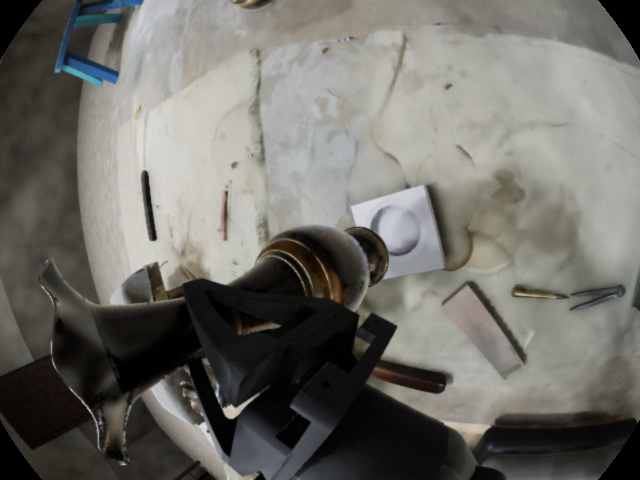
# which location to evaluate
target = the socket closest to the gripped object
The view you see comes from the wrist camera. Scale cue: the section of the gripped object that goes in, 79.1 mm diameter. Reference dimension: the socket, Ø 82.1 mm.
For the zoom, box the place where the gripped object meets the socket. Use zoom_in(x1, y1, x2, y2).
zoom_in(220, 160, 540, 480)
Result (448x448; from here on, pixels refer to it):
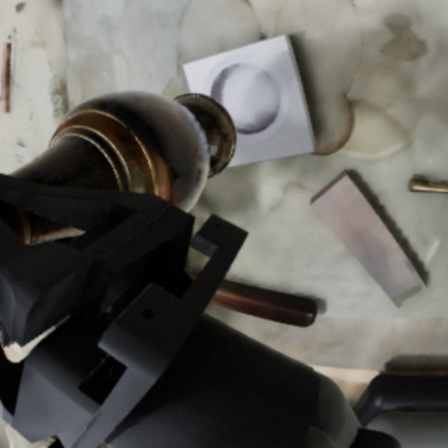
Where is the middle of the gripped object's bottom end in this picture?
[196, 136]
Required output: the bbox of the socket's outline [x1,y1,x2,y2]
[210, 62, 280, 134]
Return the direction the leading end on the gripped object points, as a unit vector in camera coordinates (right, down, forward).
[0.54, -0.12, 0.83]
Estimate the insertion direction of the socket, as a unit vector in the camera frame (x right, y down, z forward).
[0.48, -0.22, 0.85]
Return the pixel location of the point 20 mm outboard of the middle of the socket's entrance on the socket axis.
[240, 102]
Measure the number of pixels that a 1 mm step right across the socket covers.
0.9
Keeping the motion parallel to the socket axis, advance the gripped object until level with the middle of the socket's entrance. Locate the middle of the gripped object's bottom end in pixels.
[224, 112]
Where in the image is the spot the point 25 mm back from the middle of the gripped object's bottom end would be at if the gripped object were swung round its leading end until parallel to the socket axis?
[186, 144]
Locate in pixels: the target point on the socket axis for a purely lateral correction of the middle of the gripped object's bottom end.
[221, 119]
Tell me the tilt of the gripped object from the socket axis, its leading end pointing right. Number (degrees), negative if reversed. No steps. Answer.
4
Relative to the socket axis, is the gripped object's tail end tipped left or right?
left
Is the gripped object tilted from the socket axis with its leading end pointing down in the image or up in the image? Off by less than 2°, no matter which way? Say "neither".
down
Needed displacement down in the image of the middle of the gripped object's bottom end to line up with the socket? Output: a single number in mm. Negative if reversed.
-19
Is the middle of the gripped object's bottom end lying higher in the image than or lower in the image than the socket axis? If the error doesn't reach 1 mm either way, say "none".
lower
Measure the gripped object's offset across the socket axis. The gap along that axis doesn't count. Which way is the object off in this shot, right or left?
It's off to the left.
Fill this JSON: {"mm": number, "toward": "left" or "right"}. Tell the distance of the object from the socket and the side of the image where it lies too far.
{"mm": 23, "toward": "left"}
